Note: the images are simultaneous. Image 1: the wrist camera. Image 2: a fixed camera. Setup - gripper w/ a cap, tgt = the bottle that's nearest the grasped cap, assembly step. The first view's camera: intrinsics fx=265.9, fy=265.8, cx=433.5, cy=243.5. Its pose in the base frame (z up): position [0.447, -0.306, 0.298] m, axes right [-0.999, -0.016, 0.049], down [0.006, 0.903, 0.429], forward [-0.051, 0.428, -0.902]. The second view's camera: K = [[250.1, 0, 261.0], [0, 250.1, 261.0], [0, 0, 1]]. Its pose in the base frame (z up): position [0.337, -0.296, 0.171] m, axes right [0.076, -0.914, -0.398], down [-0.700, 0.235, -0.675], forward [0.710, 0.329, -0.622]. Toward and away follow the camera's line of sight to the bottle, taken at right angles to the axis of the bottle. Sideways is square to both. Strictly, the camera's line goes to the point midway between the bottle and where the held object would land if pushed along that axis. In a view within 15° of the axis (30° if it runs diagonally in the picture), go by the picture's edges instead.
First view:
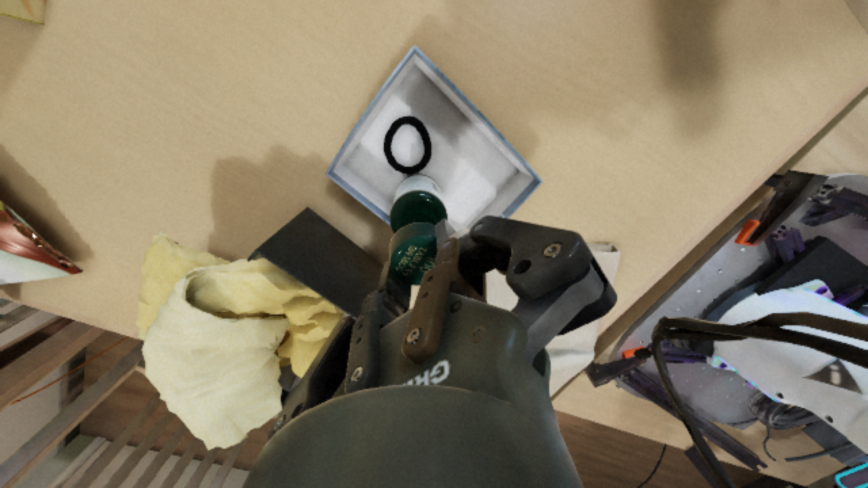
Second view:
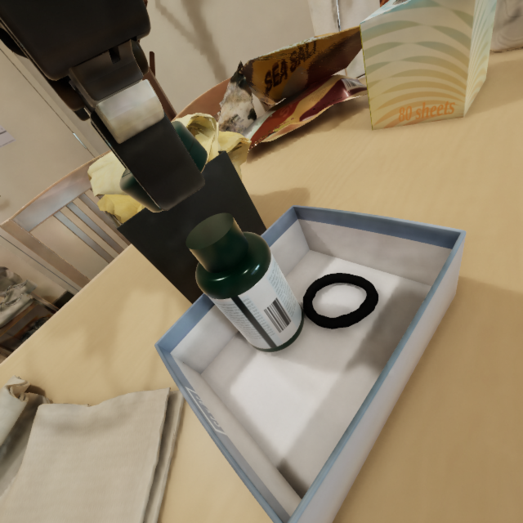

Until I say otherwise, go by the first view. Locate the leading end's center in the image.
(418, 246)
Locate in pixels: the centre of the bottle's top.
(418, 231)
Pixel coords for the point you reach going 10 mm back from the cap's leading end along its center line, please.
(420, 256)
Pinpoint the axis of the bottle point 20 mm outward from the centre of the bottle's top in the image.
(418, 242)
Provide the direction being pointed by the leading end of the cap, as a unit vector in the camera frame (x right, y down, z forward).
[-0.20, -0.58, 0.79]
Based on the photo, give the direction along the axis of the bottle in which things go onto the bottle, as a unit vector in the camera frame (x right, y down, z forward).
[-0.05, -0.43, 0.90]
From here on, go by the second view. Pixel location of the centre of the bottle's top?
(209, 230)
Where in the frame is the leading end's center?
(178, 180)
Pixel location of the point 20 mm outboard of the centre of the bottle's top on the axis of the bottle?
(189, 201)
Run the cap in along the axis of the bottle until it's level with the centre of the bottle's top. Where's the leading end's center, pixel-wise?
(212, 229)
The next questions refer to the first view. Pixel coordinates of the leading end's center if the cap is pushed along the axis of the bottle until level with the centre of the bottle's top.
(418, 229)
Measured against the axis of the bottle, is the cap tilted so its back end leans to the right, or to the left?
right
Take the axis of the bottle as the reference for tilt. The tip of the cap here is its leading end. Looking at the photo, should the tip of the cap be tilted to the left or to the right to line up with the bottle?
To the right.
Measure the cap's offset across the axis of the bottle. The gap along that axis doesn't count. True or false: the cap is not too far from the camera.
True
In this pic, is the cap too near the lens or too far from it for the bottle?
Too near
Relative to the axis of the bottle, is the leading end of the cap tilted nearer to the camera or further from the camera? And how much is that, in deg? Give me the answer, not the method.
nearer, 11°
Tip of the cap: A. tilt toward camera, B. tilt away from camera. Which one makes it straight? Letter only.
B
